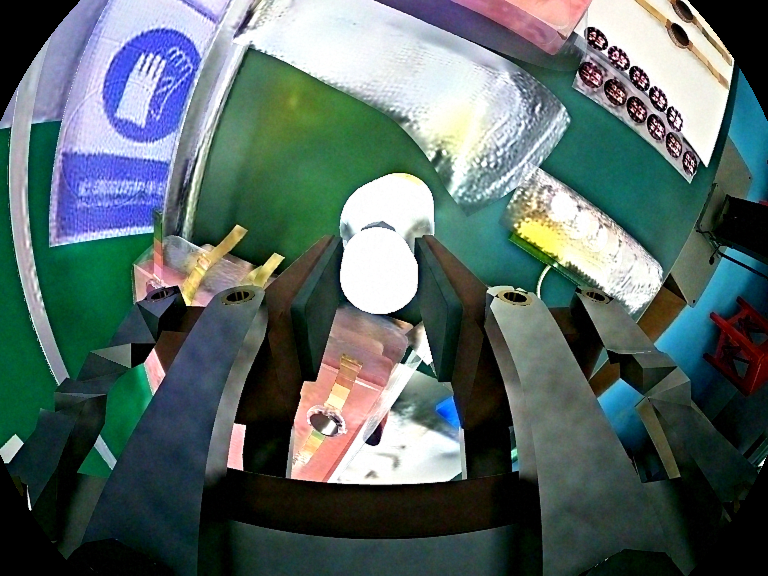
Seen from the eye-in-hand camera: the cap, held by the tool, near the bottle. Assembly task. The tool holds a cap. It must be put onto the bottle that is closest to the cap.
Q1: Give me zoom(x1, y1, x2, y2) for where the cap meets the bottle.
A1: zoom(310, 170, 470, 330)
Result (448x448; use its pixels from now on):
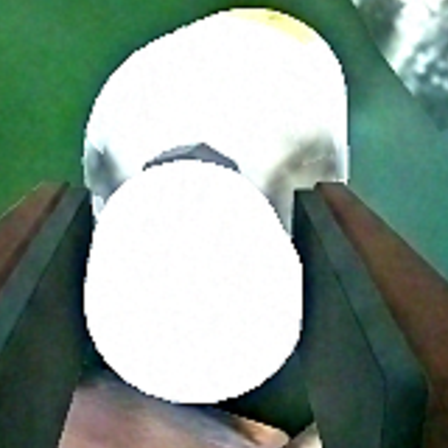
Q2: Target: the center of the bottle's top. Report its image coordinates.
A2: x=179, y=207
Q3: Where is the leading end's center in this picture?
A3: x=188, y=256
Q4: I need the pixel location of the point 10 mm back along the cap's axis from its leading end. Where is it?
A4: x=188, y=279
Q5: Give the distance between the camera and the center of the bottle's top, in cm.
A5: 17.1 cm
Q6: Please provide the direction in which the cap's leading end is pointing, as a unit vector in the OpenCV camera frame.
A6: [-0.02, -0.39, 0.92]
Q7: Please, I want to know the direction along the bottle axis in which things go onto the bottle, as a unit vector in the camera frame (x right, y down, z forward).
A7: [0.22, -0.37, 0.90]
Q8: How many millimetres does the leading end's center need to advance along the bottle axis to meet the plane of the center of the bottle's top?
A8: 52.6 mm
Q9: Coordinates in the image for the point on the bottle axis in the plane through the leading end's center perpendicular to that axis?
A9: x=93, y=288
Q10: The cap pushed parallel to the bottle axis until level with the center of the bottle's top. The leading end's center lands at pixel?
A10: x=249, y=183
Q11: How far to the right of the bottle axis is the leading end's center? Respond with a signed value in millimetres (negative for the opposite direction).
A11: +14.9
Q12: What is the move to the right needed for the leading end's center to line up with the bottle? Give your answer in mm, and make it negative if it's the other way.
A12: -14.9
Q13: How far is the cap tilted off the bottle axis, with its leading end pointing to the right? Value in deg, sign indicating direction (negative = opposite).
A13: -13.7
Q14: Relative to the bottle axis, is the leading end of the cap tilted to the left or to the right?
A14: Left
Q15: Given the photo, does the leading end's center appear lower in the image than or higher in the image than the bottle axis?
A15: Higher
